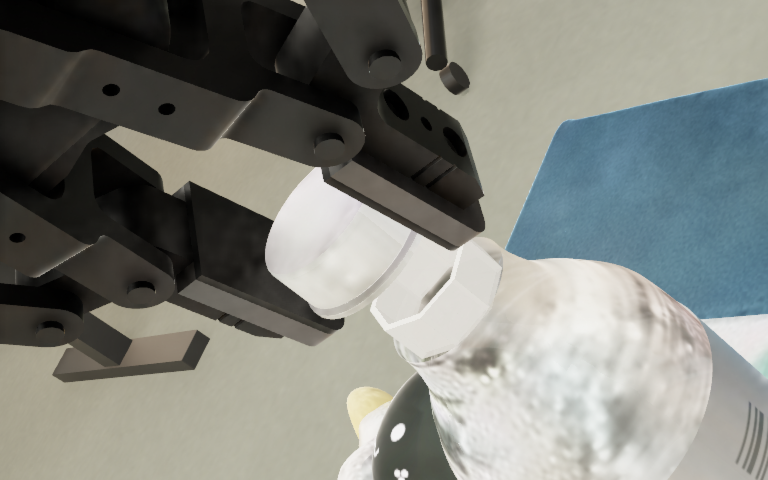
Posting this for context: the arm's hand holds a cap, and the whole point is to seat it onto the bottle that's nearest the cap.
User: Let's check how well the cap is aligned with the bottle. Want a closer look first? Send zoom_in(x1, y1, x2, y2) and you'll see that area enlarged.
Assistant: zoom_in(270, 80, 550, 360)
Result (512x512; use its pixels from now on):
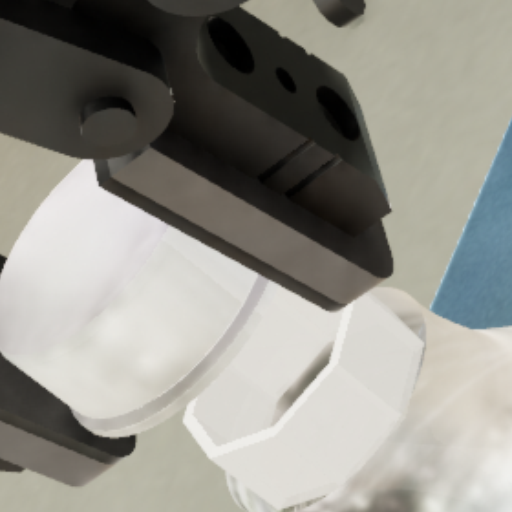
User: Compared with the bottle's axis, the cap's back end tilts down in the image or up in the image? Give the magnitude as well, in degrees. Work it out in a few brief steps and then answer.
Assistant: Leading end at (181, 310)
10 mm back along its center line: (113, 256)
If it were straight, that would be at (112, 257)
The difference has a component of 1.2 px up in the image
At about 9.79 px/mm, that's 1.2 / 9.79 = 0.1 mm
Its back end leans asin(0.1 / 10) = 1° that way, so its leading end points down in the image
Final answer: up, 1°
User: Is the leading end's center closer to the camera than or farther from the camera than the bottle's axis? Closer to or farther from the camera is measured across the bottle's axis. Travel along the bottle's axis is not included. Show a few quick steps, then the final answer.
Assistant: Leading end at (181, 310), bottle at (268, 356)
Gap along the axis ≈ 13.3 mm
Pushed straight on, it lands at (270, 378)
Its miss has a component of 15.4 px closer to the camera
Scale that way ≈ 4.56 px/mm
Offset = 15.4 / 4.56 = 3.4 mm
Final answer: closer
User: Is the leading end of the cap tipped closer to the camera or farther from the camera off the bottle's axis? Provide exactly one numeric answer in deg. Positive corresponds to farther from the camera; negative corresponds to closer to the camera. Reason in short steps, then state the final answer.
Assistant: Leading end at (181, 310)
10 mm back along its center line: (113, 256)
If it were straight, that would be at (112, 257)
The difference has a component of 0.1 px closer to the camera
At about 4.1 px/mm, that's 0.1 / 4.1 = 0.0 mm
Its back end leans asin(0.0 / 10) = 0° that way
Final answer: 0
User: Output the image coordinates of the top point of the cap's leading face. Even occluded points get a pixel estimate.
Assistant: (275, 192)
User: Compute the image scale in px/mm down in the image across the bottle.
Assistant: 9.3
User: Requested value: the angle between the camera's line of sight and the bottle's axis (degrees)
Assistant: 61°
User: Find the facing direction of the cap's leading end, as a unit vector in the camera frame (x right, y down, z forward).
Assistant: [0.69, 0.56, 0.46]
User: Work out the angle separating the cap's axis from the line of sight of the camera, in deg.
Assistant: 63°
